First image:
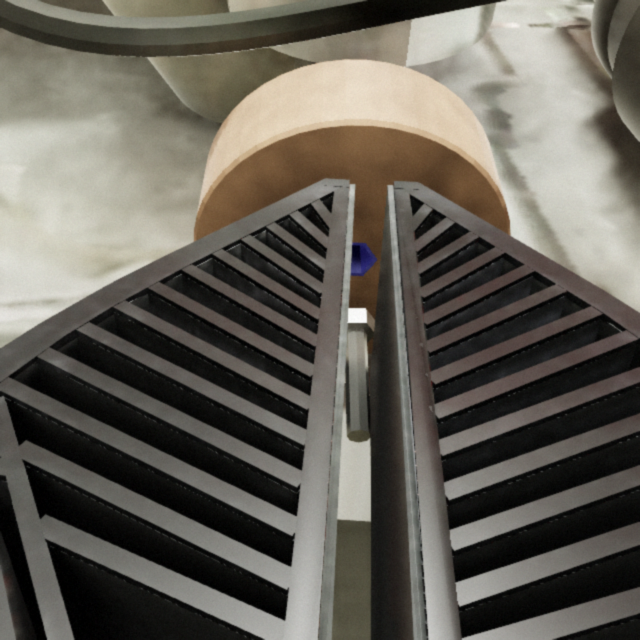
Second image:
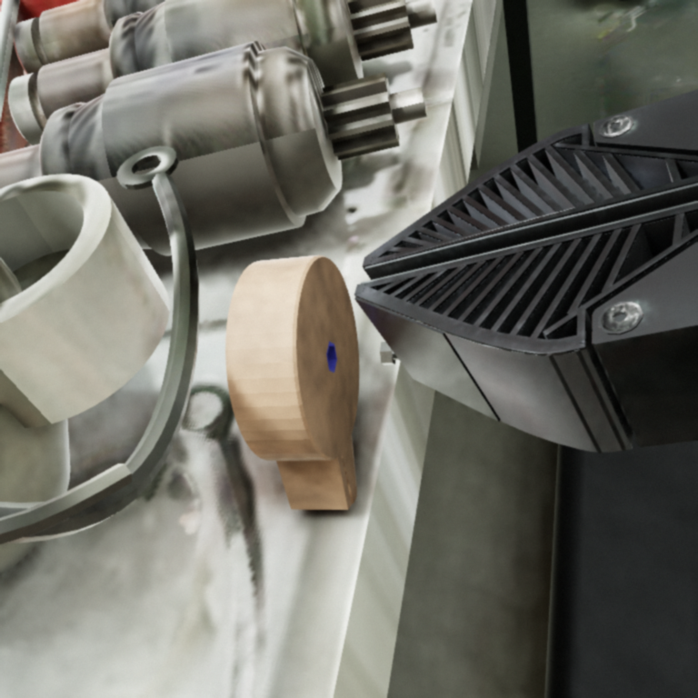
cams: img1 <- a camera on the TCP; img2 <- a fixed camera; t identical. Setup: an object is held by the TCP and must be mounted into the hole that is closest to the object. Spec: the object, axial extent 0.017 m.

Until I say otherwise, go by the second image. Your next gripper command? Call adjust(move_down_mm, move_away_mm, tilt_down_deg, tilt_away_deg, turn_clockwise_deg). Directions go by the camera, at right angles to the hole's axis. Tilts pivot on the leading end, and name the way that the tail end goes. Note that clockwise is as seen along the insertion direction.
adjust(0.2, -0.1, -1, -1, 0)

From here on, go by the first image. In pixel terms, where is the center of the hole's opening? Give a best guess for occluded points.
(351, 259)

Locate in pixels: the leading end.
(354, 319)

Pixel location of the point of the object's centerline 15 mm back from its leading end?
(358, 420)

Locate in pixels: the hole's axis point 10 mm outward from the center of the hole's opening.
(352, 313)

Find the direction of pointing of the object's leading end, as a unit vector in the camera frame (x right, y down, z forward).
[0.00, -0.77, 0.64]

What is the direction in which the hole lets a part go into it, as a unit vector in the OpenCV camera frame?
[0.01, -0.75, 0.66]

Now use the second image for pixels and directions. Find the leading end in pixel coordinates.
(382, 353)

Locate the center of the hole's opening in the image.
(331, 357)

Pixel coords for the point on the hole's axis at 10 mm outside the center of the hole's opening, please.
(377, 354)

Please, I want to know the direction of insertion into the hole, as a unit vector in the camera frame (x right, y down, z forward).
[-0.96, 0.05, 0.28]

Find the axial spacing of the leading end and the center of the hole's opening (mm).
11.1 mm

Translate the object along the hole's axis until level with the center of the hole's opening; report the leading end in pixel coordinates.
(332, 356)

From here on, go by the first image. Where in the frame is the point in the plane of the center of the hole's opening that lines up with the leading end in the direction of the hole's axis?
(352, 259)
